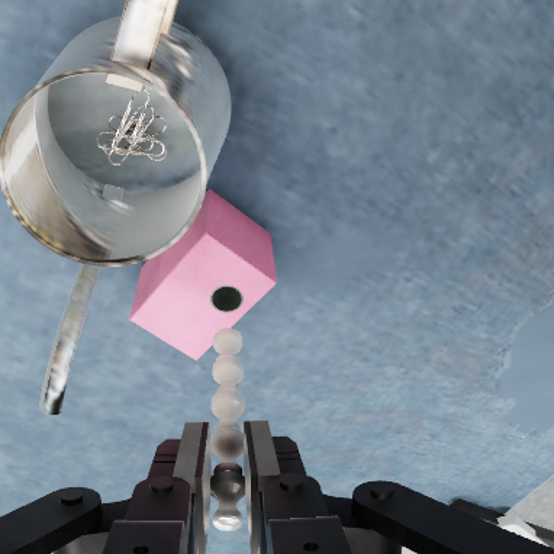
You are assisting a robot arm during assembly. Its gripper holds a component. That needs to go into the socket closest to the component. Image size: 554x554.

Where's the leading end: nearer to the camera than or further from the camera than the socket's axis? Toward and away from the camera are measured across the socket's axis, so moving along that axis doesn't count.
Further

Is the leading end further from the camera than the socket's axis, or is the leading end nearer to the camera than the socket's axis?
Further

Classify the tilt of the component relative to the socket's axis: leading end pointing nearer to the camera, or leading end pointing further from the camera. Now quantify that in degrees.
1 deg nearer

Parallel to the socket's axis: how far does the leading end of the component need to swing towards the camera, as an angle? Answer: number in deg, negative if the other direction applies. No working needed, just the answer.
-1

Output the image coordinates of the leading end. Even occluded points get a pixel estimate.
x=227, y=338

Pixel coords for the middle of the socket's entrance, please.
x=226, y=299

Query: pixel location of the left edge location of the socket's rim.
x=211, y=299

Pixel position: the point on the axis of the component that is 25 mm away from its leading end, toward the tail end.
x=227, y=385

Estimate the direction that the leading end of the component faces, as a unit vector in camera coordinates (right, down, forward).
[0.02, -0.57, 0.82]

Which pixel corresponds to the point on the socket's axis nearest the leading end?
x=226, y=332

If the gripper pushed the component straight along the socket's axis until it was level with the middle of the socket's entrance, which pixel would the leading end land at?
x=228, y=304
